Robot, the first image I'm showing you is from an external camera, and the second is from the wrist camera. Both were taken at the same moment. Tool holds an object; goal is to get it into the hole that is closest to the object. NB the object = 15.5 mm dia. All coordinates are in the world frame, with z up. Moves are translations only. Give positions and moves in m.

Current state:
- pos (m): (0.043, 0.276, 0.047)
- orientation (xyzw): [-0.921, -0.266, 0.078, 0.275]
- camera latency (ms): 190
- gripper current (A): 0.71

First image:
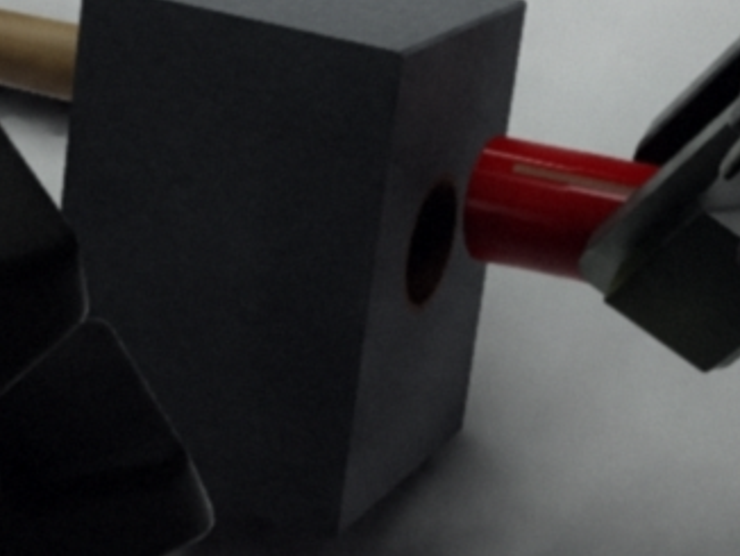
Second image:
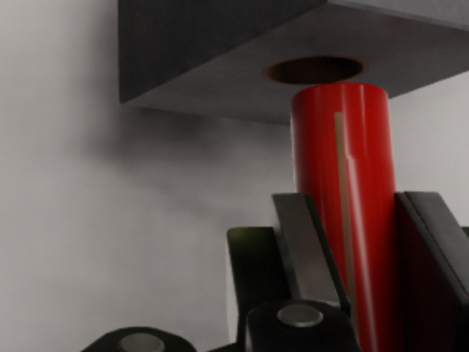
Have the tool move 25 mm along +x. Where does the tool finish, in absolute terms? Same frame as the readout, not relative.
(0.068, 0.276, 0.047)
